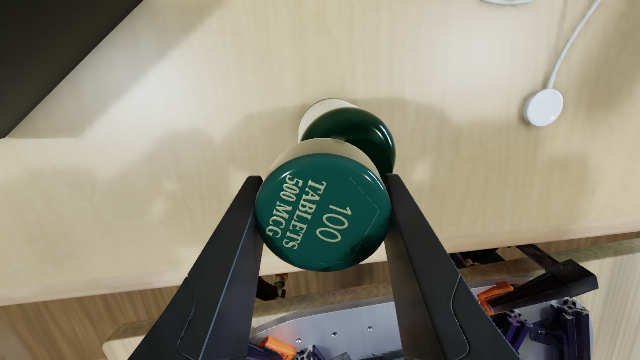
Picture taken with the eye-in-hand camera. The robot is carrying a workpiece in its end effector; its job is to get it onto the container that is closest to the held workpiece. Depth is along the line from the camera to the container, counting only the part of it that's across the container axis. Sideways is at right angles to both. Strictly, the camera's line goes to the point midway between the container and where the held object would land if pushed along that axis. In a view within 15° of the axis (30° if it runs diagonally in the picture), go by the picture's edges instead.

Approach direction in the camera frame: [-0.06, -0.33, 0.94]
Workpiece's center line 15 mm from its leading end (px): [322, 216]
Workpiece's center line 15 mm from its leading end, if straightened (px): [327, 212]
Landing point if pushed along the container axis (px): [319, 173]
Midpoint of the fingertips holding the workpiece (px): [318, 181]

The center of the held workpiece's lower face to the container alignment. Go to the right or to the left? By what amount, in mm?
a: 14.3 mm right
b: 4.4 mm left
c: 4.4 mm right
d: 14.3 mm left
a

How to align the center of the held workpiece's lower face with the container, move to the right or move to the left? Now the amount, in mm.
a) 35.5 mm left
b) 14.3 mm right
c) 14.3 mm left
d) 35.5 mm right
b
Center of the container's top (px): [356, 174]
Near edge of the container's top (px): [343, 140]
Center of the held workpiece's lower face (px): [323, 193]

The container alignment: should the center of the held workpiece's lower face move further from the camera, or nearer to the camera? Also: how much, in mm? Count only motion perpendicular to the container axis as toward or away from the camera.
Further, 6.5 mm

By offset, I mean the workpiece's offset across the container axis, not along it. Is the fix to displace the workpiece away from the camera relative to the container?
Yes

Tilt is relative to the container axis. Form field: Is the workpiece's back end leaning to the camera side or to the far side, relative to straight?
The back end leans 3° to the far side.

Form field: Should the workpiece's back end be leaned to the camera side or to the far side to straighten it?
The back end should be leaned 3° to the camera side.

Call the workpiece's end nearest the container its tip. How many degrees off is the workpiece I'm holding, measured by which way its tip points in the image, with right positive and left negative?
7°
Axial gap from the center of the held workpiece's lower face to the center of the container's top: 22.1 mm
